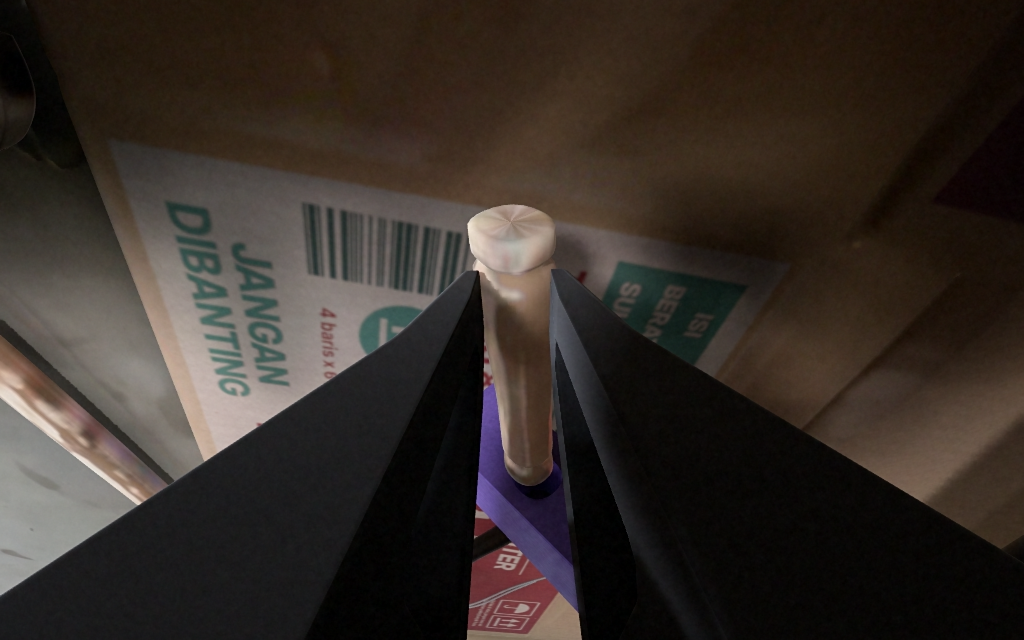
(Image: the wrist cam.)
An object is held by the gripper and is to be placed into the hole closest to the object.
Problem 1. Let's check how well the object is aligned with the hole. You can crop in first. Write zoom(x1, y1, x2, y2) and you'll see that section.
zoom(390, 290, 620, 520)
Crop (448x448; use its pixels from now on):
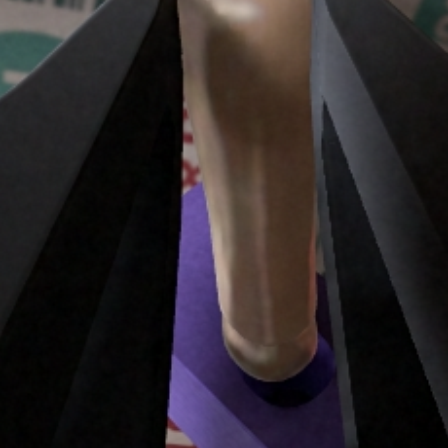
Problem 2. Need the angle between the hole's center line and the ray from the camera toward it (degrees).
31
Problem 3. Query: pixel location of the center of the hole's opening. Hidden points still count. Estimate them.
[285, 360]
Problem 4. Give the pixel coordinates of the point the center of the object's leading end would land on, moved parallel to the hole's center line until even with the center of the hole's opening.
[270, 346]
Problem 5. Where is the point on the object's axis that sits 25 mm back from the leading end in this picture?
[262, 239]
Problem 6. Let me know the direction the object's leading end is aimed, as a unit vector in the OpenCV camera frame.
[0.07, 0.76, 0.64]
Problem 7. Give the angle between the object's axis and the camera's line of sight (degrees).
32
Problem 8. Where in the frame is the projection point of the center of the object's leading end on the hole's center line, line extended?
[284, 353]
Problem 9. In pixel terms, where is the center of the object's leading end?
[270, 339]
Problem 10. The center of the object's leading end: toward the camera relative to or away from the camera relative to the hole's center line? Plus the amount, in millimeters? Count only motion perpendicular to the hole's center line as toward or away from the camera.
2.7 mm away
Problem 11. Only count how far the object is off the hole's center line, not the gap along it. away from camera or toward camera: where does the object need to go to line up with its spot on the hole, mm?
toward camera, 2.7 mm
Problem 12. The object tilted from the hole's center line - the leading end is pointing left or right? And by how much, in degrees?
1 degree left
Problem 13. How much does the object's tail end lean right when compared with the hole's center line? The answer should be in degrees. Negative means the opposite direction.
1
